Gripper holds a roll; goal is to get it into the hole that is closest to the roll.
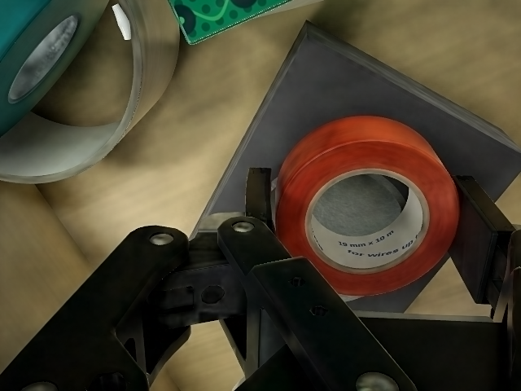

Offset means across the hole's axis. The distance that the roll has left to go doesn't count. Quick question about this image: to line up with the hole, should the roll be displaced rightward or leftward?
It should be displaced leftward.
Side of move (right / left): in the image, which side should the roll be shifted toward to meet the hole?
Left
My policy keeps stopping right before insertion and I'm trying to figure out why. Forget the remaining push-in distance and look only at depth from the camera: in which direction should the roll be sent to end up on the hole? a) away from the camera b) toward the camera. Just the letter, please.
a
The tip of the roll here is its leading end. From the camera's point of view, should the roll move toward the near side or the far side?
Toward the far side.
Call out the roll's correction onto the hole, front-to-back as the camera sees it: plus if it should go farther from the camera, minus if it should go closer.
+21 mm
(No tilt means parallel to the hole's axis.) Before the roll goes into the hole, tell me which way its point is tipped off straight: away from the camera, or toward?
Toward
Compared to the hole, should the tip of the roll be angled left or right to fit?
Right.
